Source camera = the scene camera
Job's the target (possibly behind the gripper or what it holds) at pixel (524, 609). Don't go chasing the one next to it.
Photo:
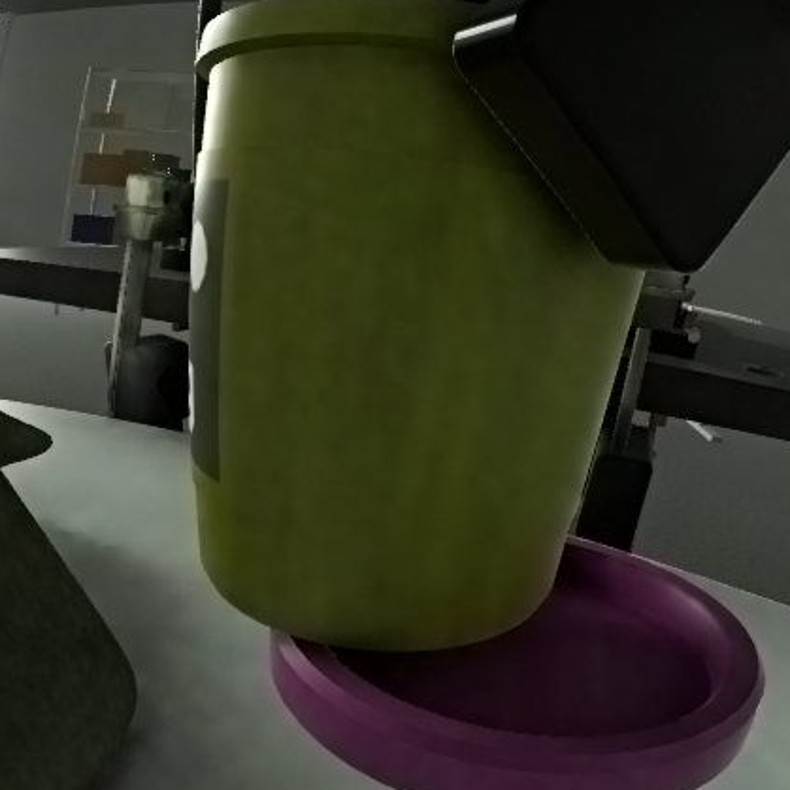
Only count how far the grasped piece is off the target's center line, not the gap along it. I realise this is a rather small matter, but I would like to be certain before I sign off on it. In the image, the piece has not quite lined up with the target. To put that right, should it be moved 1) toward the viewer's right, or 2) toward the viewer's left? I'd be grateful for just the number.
1
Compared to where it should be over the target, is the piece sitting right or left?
left
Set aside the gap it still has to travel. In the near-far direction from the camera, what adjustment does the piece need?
Move it nearer the camera.
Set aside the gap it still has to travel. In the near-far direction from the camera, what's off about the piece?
It's too far from the camera.
